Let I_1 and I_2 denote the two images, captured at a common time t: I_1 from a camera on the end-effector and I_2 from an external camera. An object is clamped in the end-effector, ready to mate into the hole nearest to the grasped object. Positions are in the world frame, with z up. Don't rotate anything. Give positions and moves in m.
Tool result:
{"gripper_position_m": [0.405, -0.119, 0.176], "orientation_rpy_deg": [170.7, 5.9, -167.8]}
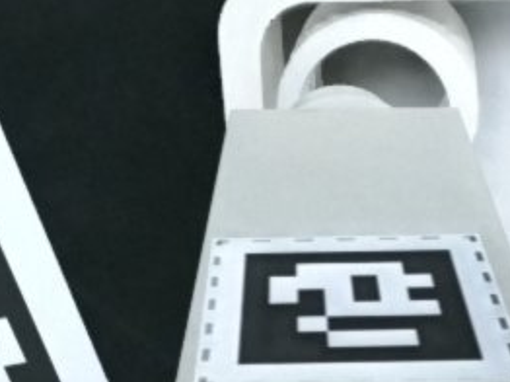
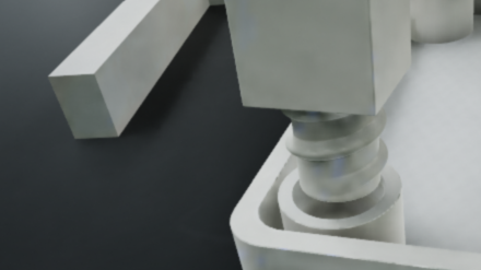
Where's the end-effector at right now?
[0.405, -0.119, 0.176]

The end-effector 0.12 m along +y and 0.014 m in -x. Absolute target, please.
[0.391, 0.001, 0.176]
